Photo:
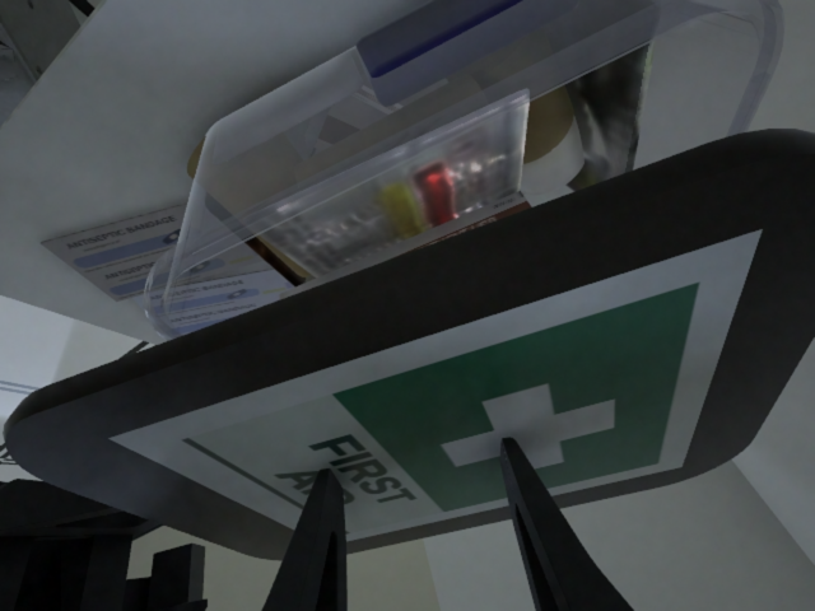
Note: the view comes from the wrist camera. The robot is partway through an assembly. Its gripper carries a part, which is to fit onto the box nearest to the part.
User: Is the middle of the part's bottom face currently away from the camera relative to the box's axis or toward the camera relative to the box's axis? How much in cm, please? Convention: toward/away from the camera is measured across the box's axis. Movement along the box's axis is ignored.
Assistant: 0.13 cm away
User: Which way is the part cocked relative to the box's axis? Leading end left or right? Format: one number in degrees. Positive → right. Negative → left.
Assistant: 7
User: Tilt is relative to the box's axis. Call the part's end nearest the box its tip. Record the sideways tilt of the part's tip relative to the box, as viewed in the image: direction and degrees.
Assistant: Right, 7°
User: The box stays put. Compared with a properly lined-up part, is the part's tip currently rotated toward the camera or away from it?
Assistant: The tip is rotated 13° away from the camera.
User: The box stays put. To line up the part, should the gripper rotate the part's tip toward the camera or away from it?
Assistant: Rotate the tip 13° toward the camera.
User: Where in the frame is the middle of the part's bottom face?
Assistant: (431, 441)
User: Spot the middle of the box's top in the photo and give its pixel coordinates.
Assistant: (469, 293)
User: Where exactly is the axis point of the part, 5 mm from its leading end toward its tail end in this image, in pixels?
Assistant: (433, 458)
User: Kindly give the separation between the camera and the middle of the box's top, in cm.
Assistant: 13.5 cm
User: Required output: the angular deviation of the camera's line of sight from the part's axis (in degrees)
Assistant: 63
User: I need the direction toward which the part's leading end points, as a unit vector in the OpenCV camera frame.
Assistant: [-0.08, -0.67, 0.74]
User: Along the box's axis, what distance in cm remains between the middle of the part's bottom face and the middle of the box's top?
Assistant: 4.42 cm
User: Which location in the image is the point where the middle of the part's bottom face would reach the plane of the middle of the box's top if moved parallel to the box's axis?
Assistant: (395, 323)
